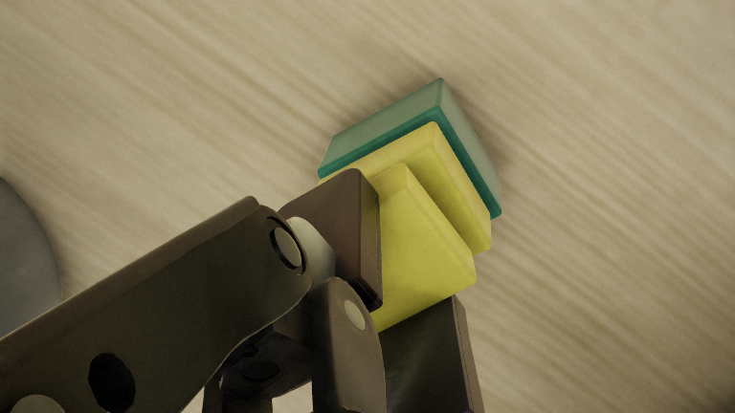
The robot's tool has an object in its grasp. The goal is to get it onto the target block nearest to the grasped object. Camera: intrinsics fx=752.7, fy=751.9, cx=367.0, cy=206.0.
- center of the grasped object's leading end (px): (374, 242)
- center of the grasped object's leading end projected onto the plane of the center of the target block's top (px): (378, 227)
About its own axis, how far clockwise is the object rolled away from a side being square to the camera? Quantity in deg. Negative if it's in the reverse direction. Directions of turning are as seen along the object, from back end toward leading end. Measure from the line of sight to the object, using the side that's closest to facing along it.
-32
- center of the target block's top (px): (398, 230)
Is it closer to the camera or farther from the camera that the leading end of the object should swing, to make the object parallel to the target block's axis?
farther
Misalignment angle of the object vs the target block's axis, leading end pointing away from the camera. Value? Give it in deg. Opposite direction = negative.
-6
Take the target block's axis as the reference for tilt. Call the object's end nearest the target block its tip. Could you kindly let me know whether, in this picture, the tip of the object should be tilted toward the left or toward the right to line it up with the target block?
The tip should be tilted toward the right.
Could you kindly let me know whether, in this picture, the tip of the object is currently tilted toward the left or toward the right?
The tip is tilted toward the left.
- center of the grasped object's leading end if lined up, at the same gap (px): (396, 245)
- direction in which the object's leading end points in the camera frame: [-0.01, -0.55, 0.83]
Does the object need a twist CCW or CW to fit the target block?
It needs a 2° twist CW.
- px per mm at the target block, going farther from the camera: 4.0
